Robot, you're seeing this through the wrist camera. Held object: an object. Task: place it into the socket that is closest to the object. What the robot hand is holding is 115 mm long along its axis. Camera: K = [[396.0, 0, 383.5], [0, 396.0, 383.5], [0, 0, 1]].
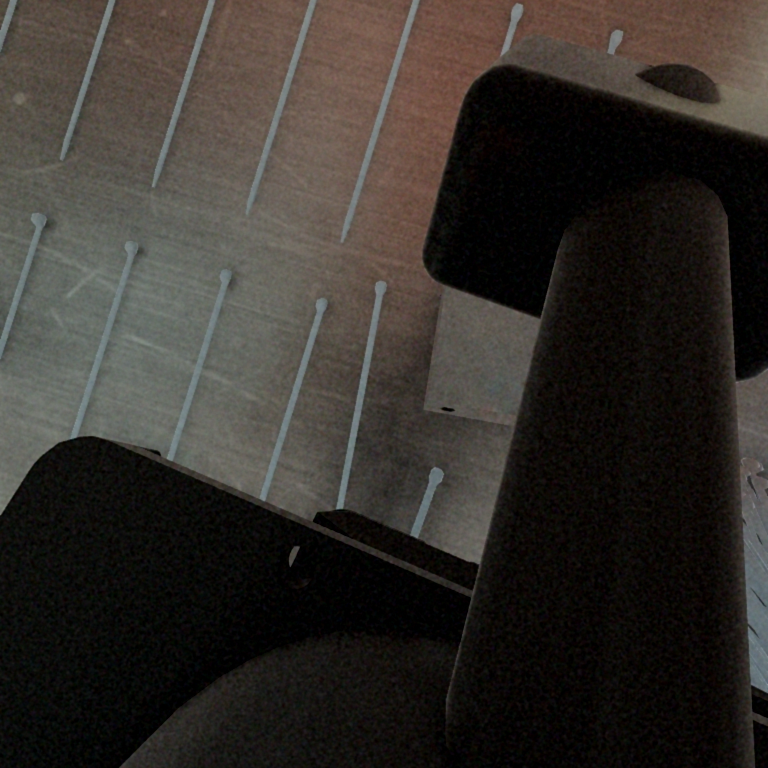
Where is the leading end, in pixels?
[438, 468]

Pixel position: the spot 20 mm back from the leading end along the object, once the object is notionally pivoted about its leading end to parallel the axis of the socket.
[430, 528]

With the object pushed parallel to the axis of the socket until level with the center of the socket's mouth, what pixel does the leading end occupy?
[446, 413]

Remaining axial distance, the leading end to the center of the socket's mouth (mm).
20 mm

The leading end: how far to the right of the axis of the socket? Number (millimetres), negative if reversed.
0

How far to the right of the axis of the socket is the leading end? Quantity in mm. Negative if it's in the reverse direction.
0

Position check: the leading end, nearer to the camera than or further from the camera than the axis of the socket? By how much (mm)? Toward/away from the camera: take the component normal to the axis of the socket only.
Further, 6 mm

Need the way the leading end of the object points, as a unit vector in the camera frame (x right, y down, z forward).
[0.37, -0.91, 0.21]
